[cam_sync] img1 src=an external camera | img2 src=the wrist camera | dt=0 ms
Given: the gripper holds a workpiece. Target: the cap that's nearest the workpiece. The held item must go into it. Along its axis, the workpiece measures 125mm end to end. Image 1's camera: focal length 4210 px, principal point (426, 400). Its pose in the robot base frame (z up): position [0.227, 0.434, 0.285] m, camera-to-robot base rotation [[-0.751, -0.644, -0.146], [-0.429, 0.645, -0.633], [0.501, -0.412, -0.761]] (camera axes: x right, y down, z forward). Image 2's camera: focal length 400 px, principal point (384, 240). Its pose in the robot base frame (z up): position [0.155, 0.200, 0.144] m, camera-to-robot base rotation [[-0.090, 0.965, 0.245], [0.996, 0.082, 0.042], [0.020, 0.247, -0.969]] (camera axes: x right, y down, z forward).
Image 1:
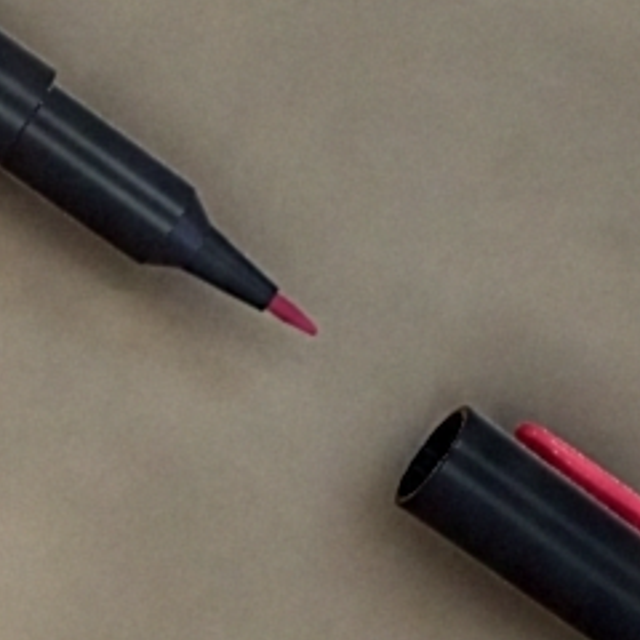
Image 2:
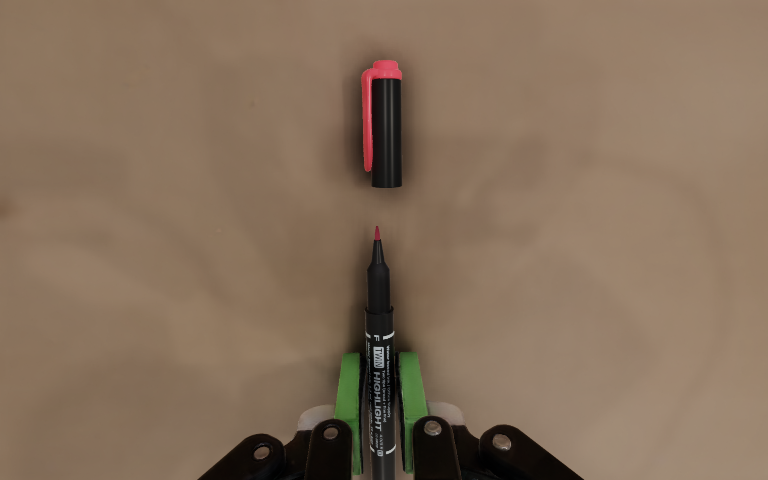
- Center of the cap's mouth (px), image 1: (430, 454)
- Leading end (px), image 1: (317, 333)
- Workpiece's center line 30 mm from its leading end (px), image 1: (36, 132)
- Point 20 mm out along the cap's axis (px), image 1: (246, 321)
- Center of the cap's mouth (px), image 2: (386, 186)
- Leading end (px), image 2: (377, 225)
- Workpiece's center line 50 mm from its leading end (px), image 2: (380, 353)
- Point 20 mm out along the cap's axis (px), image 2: (387, 242)
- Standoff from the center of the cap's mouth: 13.9 mm
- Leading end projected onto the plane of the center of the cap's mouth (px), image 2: (376, 186)
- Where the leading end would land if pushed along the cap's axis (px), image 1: (444, 425)
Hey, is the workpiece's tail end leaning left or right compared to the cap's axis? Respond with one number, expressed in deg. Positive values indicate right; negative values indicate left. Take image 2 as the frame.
1
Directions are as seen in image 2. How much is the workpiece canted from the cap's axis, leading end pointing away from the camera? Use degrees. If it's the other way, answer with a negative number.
0
